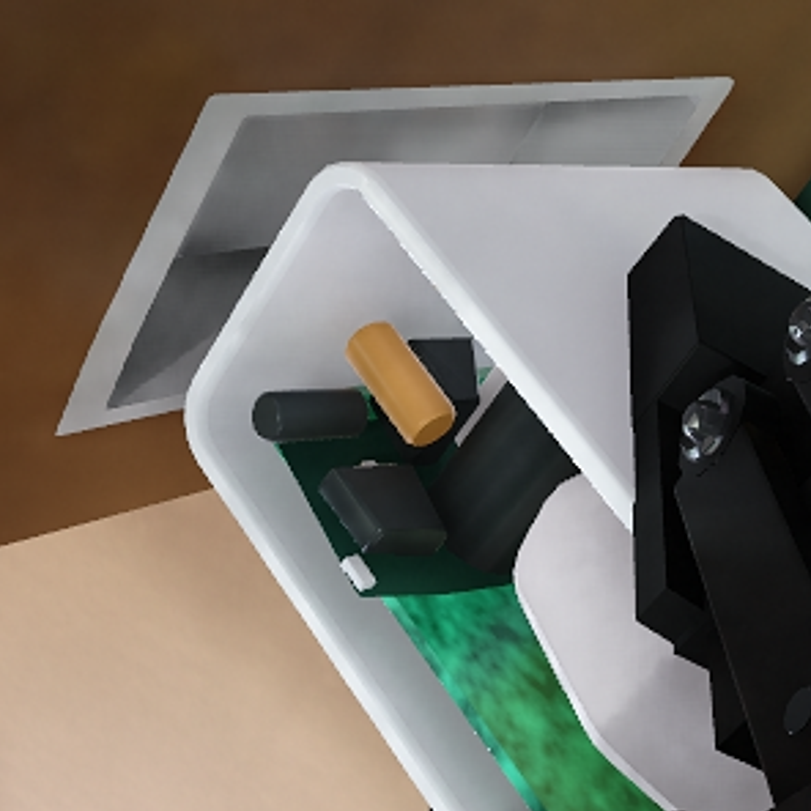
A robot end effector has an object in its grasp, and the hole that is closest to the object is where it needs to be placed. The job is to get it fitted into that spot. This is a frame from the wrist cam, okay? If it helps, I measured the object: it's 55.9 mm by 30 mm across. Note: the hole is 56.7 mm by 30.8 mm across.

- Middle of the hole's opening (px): x=432, y=237
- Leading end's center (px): x=488, y=268
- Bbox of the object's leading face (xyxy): [173, 148, 739, 407]
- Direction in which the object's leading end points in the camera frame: [-0.60, -0.71, 0.37]
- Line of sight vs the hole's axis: 62 degrees
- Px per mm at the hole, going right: 11.2
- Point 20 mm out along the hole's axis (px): x=567, y=399
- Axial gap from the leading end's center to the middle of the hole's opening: 4.7 mm
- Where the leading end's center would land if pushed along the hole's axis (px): x=458, y=233
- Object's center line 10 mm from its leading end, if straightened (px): x=555, y=348

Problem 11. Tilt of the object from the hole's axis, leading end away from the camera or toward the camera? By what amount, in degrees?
Away, 1 degree

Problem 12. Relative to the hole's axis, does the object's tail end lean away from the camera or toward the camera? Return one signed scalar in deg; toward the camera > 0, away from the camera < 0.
1

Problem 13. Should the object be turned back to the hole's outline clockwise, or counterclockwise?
counterclockwise

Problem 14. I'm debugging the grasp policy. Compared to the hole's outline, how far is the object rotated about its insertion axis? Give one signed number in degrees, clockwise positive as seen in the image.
4°

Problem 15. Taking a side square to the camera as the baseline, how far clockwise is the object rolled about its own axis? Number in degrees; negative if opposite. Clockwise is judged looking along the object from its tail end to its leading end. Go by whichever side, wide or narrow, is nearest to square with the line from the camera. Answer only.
-32

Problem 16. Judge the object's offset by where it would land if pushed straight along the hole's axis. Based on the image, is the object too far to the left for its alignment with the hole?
No

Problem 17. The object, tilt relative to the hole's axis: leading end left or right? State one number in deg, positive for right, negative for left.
1

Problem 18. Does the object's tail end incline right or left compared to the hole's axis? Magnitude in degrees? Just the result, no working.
Left, 1 degree

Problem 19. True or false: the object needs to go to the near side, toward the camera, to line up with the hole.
True

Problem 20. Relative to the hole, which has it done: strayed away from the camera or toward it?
away
